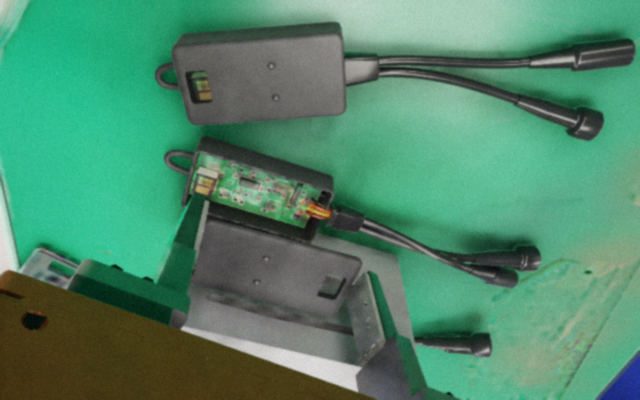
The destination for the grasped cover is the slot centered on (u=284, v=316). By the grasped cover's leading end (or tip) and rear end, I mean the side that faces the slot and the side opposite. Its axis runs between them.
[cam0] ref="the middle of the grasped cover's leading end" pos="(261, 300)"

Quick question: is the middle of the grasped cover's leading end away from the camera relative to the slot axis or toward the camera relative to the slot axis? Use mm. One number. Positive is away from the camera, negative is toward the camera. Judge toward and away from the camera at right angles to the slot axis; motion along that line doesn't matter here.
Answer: 0
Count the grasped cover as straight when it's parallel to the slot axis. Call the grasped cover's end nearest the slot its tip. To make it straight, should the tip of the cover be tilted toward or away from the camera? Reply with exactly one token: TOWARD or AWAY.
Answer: AWAY
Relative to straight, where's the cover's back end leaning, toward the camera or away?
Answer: It's leaning away from the camera.
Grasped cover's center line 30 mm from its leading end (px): (282, 249)
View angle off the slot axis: 43 degrees
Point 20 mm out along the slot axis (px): (299, 285)
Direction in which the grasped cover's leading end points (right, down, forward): [-0.35, 0.79, 0.51]
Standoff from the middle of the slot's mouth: 3 mm
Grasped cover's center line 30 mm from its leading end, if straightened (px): (282, 251)
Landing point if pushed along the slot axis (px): (259, 303)
